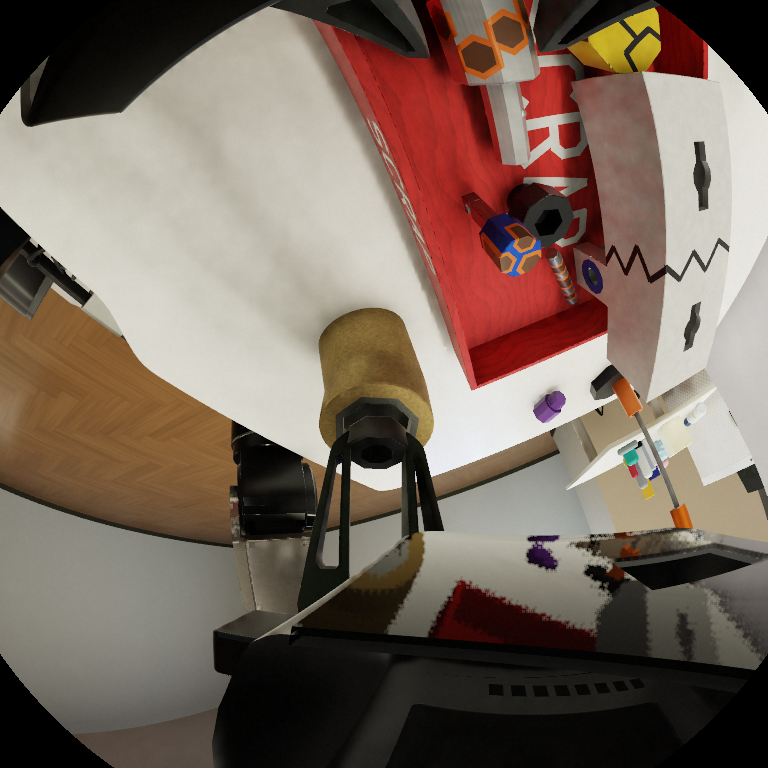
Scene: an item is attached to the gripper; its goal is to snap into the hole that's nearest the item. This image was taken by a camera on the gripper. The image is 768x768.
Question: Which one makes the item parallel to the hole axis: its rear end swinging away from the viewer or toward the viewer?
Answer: Toward
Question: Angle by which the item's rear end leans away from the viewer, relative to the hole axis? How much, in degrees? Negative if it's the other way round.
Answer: 6.7
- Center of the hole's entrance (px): x=376, y=429
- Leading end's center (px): x=376, y=433
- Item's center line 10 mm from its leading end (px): x=377, y=452
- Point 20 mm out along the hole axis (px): x=377, y=464
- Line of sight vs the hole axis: 44.3°
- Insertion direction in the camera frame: [-0.03, -0.59, 0.81]
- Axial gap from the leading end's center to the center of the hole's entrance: 4.4 mm
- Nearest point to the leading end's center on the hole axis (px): x=376, y=436
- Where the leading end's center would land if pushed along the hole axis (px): x=376, y=426
